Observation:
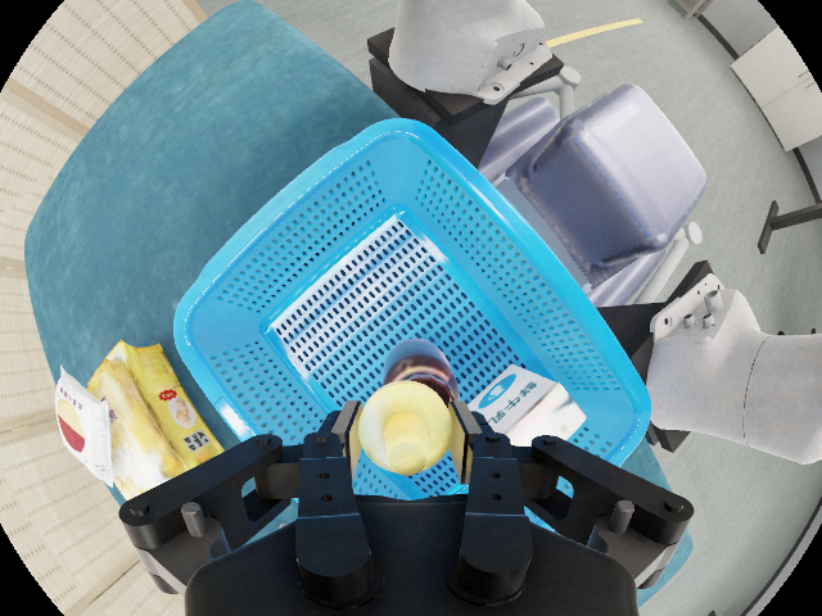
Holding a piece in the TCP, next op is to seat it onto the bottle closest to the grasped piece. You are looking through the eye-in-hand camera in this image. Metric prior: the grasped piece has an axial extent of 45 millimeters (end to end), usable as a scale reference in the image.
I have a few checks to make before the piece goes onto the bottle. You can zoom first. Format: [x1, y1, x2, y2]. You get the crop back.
[310, 350, 460, 500]
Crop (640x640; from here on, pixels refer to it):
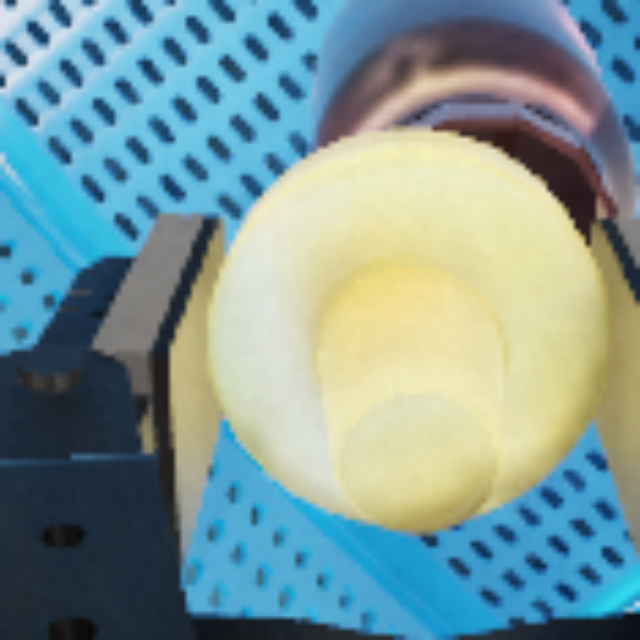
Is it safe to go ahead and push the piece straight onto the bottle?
No. Swing the piece's rear end 2° further from the camera, pivoting on its leading end. Move the piece 9.6 mm to the right. Then guide it straight on.
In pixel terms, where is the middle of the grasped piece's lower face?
(407, 309)
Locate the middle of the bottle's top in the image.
(485, 246)
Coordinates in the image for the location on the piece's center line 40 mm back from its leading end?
(416, 444)
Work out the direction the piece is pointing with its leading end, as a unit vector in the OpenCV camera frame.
[-0.04, 0.08, 1.00]
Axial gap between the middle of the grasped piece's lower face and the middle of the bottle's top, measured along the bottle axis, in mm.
Unclear from this far: probably 11 to 30 mm. A closer look would settle it.
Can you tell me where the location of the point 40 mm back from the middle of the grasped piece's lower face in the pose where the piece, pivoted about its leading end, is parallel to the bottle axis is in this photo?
(405, 461)
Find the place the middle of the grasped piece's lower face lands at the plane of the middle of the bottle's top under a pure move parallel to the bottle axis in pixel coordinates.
(408, 250)
